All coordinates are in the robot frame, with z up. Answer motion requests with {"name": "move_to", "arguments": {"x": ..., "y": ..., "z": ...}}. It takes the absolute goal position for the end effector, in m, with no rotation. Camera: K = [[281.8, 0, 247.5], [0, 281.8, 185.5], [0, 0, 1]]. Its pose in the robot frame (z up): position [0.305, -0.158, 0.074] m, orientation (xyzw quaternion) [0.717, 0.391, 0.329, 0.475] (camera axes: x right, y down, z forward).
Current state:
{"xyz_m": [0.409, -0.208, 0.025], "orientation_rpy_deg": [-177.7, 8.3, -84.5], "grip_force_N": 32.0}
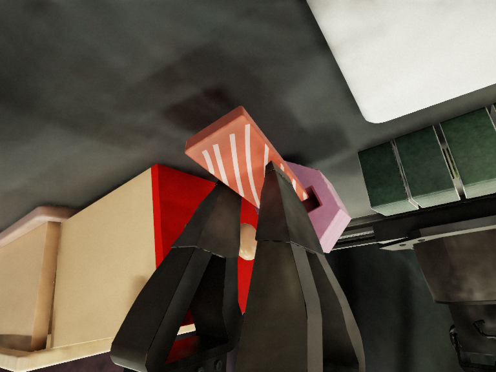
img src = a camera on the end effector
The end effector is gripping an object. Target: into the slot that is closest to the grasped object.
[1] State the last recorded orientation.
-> [-177.7, 8.3, -84.5]
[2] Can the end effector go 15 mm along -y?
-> {"name": "move_to", "arguments": {"x": 0.409, "y": -0.223, "z": 0.025}}
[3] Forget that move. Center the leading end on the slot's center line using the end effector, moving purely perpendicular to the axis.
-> {"name": "move_to", "arguments": {"x": 0.409, "y": -0.205, "z": 0.029}}
